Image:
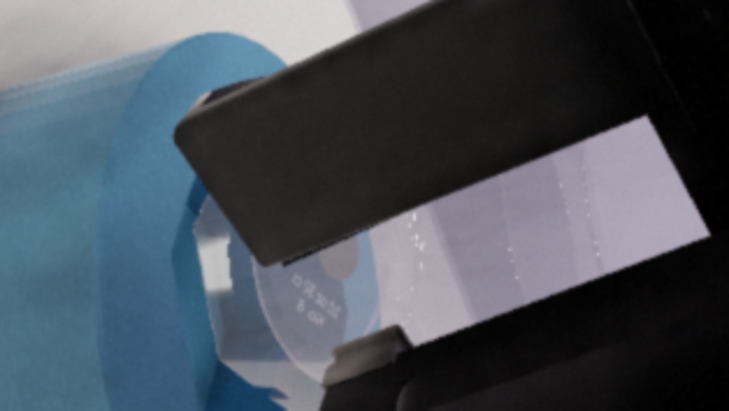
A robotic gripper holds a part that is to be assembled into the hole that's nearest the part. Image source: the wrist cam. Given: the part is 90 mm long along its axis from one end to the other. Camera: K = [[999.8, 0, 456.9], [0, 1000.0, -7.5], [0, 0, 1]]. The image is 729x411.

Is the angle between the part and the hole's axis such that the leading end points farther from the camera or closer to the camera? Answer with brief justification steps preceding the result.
If it were straight, the part would be seen about 63° from end-on
It's seen about 47° from end-on
Its tail end leans 63 - 47 = 16° closer to the camera, so its leading end points farther from the camera
Answer: farther
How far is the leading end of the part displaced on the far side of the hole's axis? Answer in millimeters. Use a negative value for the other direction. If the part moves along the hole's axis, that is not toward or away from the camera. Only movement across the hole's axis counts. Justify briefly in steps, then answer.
Leading end at [310, 254], hole at [271, 286]
Gap along the axis ≈ 19.2 mm
Pushed straight in, it lands at [234, 269]
Its miss has a component of 34.9 px closer to the camera
Scale that way ≈ 2.3 px/mm
Offset = 34.9 / 2.3 = 15.2 mm
Answer: -15.2
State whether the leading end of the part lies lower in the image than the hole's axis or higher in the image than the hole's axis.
higher
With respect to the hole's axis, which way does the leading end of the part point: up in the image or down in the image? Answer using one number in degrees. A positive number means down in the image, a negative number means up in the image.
-1
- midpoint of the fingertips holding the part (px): [558, 168]
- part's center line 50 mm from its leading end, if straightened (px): [529, 212]
